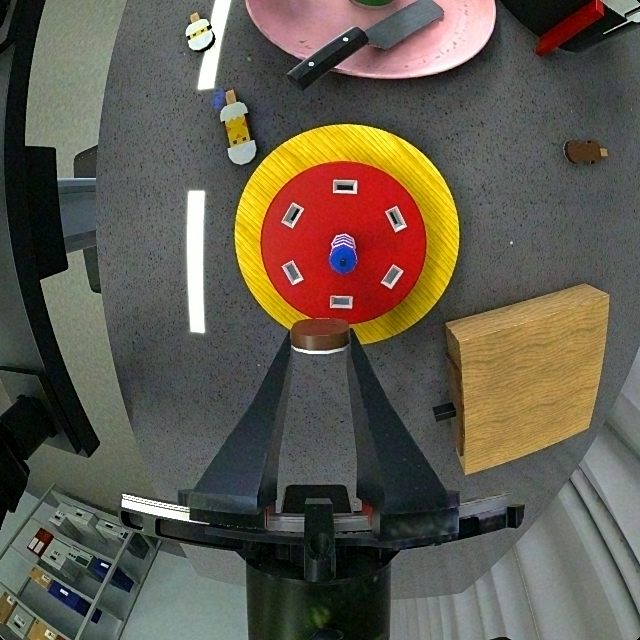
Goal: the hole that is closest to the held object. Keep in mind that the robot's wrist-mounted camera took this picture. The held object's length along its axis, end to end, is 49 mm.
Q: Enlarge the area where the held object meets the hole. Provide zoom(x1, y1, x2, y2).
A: zoom(280, 270, 380, 370)
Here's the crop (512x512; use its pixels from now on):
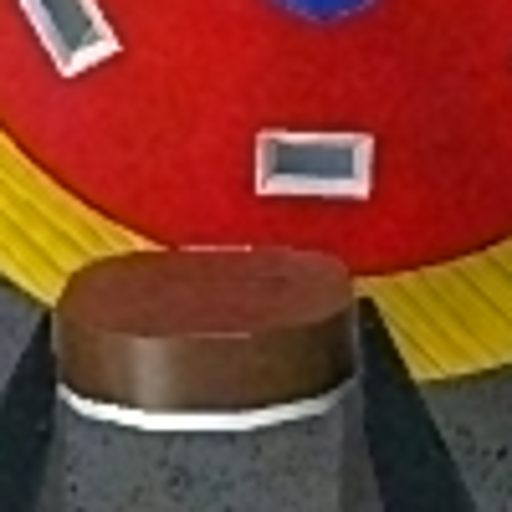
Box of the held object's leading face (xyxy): [183, 243, 257, 262]
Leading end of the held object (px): x=220, y=253
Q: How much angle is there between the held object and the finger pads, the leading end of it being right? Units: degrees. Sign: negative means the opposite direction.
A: 4
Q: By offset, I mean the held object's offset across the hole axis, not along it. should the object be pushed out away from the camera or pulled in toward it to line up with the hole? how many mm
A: pulled in toward the camera, 2.5 mm
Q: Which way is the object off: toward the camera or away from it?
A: Away from the camera, 2.5 mm.
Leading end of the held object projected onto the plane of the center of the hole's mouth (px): x=233, y=175
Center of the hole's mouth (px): x=314, y=164
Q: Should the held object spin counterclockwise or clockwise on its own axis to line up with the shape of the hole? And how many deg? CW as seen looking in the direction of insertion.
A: Clockwise, 3°
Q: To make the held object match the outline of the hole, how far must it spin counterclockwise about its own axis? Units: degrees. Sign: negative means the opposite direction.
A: -3
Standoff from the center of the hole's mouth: 27.1 mm
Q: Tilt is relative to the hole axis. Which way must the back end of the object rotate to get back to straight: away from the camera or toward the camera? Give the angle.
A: Away from the camera, 9°
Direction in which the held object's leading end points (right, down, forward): [0.04, -0.21, 0.98]
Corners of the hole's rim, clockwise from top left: x=267, y=139, x=363, y=143, x=360, y=188, x=266, y=184
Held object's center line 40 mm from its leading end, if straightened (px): x=191, y=419
